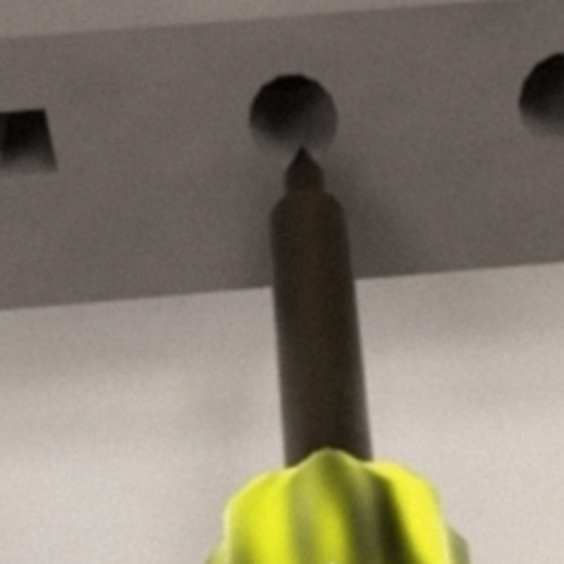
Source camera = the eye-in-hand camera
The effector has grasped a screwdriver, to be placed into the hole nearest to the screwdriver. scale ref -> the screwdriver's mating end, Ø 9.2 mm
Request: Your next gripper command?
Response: Tilt the screwdriver's rear end 10 degrees closer to the camera, pivoting on its leading end. Shift the screwdriver 0.6 mm left and 2.2 mm closer to the camera. Then push it straight in.
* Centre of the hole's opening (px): (293, 121)
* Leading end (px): (301, 144)
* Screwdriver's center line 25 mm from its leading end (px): (313, 282)
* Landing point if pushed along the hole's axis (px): (300, 140)
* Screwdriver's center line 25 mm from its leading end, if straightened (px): (313, 245)
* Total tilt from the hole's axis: 10 degrees
